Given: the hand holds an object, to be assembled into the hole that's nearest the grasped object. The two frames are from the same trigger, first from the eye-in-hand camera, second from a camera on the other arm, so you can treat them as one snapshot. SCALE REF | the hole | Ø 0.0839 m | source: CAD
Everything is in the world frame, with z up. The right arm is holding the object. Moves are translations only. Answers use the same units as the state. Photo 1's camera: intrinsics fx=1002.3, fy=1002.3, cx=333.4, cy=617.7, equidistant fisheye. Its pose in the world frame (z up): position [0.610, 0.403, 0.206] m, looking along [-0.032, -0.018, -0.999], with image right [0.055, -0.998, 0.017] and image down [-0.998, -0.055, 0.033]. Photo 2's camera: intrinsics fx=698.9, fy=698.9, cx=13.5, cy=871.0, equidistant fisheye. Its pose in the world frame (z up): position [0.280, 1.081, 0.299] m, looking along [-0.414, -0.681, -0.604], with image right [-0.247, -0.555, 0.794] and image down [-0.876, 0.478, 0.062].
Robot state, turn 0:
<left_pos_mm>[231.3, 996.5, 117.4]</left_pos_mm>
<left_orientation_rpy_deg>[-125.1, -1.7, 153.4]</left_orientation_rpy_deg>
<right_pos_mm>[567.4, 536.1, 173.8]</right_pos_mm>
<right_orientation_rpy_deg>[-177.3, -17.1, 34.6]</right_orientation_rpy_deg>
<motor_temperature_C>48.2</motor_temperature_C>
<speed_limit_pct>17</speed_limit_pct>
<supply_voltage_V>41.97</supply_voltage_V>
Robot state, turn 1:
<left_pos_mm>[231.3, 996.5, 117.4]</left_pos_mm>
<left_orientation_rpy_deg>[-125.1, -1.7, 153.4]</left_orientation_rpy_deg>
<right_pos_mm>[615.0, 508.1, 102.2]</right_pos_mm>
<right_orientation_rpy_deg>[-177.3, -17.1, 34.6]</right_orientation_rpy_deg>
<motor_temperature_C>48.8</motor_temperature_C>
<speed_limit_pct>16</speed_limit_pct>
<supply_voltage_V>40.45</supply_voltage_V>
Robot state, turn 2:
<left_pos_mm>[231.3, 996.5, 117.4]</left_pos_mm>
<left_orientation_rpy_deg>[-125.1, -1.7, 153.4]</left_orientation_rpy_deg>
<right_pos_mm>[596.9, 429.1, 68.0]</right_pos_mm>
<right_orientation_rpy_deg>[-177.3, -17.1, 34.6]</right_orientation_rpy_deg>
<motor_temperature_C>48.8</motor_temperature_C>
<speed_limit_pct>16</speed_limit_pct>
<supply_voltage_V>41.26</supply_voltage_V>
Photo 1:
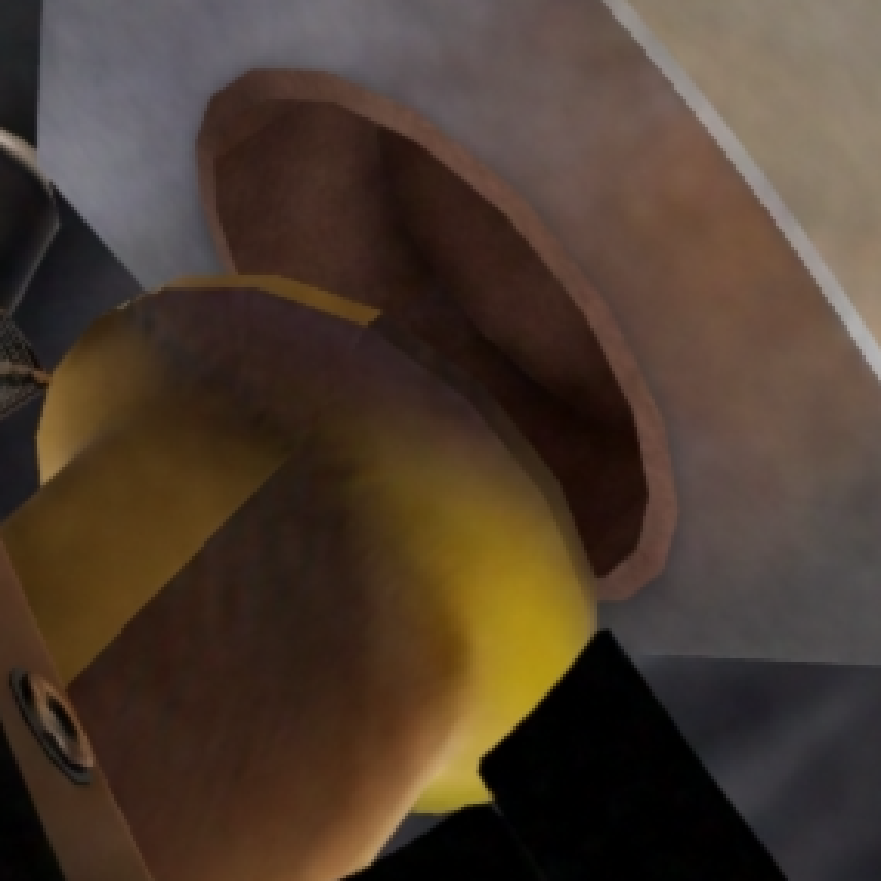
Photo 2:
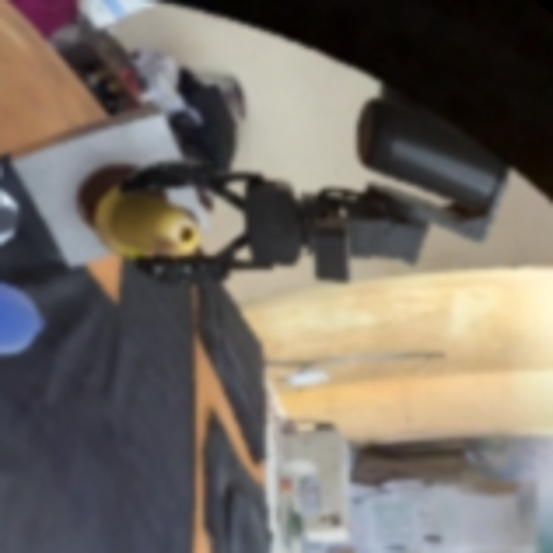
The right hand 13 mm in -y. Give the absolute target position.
[596.9, 416.1, 68.0]

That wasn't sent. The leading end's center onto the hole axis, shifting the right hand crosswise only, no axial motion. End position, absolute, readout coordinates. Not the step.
[605.3, 437.6, 68.3]

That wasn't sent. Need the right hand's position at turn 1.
[615.0, 508.1, 102.2]
